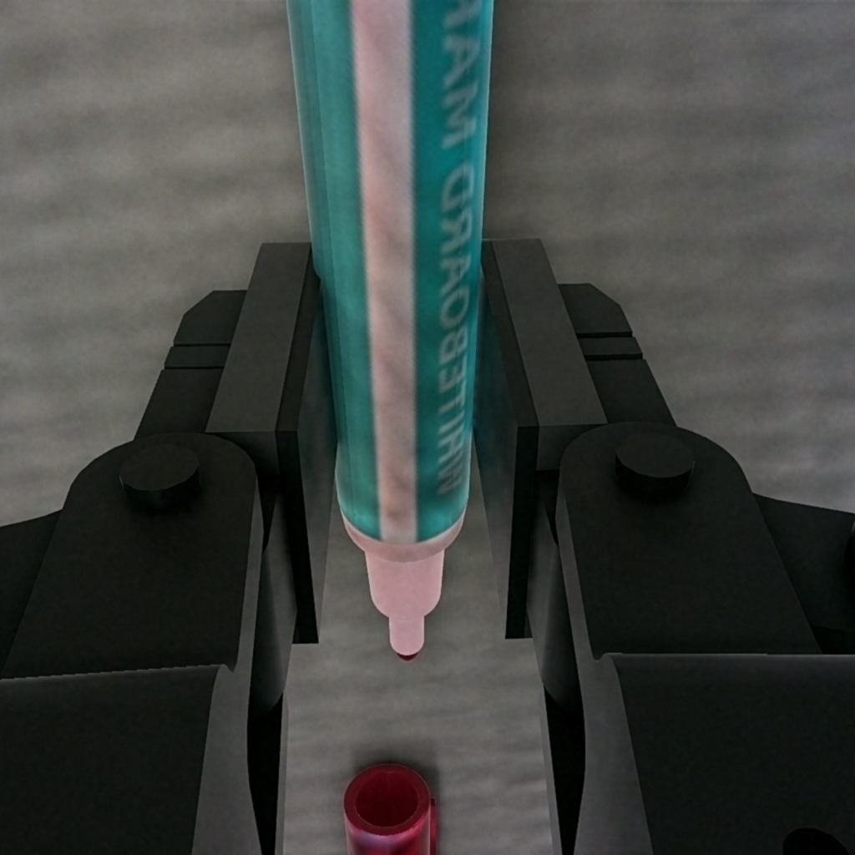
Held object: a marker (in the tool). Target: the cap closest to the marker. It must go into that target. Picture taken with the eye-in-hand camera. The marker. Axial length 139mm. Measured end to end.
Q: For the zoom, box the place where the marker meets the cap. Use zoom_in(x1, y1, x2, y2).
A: zoom_in(190, 355, 690, 855)
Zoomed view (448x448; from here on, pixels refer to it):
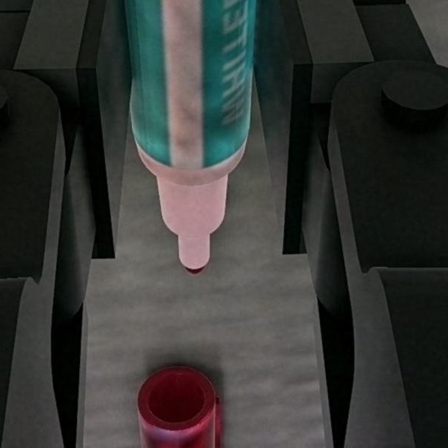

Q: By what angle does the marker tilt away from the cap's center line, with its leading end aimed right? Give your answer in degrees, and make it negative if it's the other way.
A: 0

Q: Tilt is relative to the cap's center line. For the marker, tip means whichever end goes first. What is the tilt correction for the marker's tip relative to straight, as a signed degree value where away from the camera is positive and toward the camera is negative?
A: -17°

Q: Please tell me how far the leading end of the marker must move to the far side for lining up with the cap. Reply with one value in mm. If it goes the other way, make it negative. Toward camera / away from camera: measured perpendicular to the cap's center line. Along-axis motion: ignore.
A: +2.6
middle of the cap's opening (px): [176, 396]
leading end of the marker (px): [194, 269]
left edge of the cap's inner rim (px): [147, 398]
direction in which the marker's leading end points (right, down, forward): [0.00, 0.67, 0.74]
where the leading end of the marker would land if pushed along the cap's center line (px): [198, 406]
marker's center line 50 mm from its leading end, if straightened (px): [187, 16]
